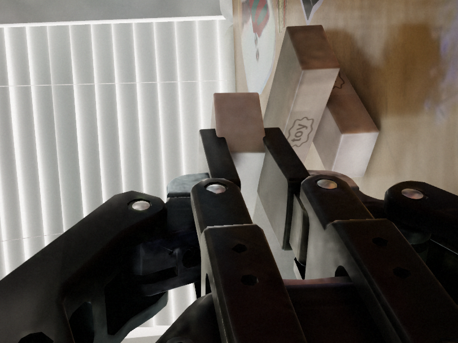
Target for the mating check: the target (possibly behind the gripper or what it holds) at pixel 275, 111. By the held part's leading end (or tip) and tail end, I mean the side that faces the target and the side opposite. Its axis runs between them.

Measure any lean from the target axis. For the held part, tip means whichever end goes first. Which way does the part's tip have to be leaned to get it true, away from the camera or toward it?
Away
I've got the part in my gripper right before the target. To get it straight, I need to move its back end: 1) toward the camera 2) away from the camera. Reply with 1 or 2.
1
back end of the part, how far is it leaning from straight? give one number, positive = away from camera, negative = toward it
+5°
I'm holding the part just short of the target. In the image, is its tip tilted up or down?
Down
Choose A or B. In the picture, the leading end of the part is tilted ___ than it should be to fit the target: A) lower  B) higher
A
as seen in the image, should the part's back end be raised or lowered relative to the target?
it should be lowered.
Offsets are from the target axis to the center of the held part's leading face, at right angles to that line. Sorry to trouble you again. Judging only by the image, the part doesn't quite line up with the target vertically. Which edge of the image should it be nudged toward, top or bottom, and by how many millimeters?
Top, 29.2 mm
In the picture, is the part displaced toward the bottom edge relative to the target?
Yes
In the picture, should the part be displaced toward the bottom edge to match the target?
No
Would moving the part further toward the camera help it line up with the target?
No
